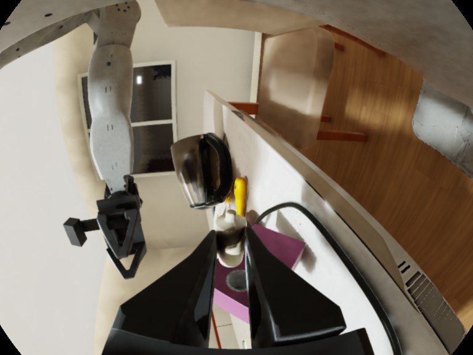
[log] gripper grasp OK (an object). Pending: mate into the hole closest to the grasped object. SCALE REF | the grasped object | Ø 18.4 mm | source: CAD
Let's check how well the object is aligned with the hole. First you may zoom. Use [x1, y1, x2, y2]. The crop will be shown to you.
[150, 170, 290, 310]
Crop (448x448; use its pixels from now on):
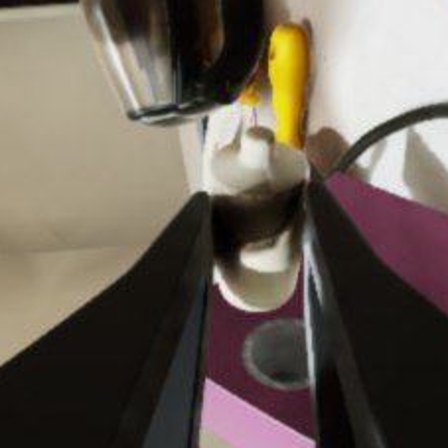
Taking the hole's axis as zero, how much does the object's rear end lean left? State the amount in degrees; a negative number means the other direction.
0
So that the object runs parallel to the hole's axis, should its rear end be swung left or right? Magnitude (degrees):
0 degrees
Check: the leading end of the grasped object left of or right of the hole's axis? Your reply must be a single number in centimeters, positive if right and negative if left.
-0.8
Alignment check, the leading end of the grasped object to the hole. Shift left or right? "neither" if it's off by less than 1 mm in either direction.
Right
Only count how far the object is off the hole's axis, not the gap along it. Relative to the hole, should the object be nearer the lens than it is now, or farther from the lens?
Farther
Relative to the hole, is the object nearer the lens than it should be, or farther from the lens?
Nearer
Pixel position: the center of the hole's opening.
x=288, y=352
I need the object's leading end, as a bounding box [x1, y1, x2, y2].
[218, 259, 295, 314]
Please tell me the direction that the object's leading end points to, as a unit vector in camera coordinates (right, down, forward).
[-0.03, 0.92, 0.39]
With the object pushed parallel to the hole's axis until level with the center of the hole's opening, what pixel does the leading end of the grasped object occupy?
x=256, y=374
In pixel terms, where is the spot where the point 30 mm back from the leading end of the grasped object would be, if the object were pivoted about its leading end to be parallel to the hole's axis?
x=258, y=173
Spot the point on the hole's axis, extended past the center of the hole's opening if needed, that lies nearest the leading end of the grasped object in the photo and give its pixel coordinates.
x=295, y=262
